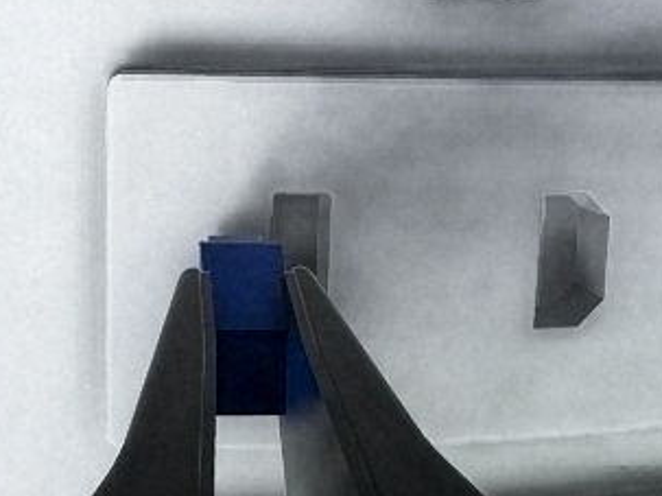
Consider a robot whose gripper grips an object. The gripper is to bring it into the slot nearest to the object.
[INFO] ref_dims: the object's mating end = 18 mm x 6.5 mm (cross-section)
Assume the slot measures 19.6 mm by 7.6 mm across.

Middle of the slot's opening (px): (299, 268)
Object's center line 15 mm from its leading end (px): (241, 340)
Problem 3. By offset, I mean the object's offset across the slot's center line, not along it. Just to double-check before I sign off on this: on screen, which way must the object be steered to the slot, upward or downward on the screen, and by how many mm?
Upward, 4.2 mm
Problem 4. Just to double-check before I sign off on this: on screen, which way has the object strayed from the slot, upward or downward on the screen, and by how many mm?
Downward, 4.2 mm
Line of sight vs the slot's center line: 15°
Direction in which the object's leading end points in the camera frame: [-0.05, -0.03, 1.00]
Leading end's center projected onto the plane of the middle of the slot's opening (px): (231, 301)
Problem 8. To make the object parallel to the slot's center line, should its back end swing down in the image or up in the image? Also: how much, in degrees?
1° up
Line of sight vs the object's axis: 16°
